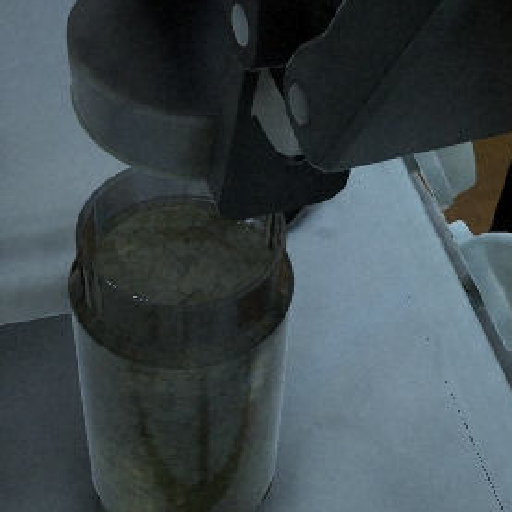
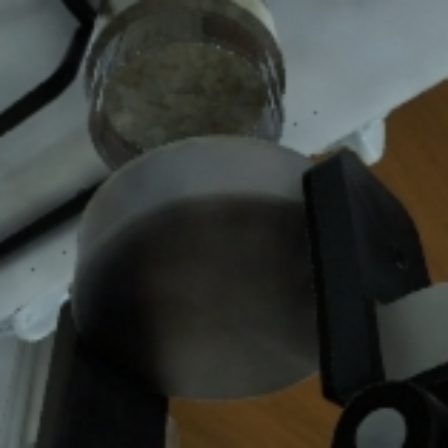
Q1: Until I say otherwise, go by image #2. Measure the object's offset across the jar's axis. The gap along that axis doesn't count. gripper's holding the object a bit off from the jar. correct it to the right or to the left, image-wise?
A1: to the left
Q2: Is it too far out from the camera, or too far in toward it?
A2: Too far out from the camera, 3.6 mm.
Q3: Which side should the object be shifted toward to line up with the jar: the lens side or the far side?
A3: the lens side
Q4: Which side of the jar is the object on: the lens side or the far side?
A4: the far side
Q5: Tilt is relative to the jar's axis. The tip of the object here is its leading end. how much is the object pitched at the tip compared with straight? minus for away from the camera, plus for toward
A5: -2°
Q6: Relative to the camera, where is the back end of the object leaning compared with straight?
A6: Toward the camera
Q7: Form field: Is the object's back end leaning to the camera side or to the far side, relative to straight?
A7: The back end leans 2° to the camera side.
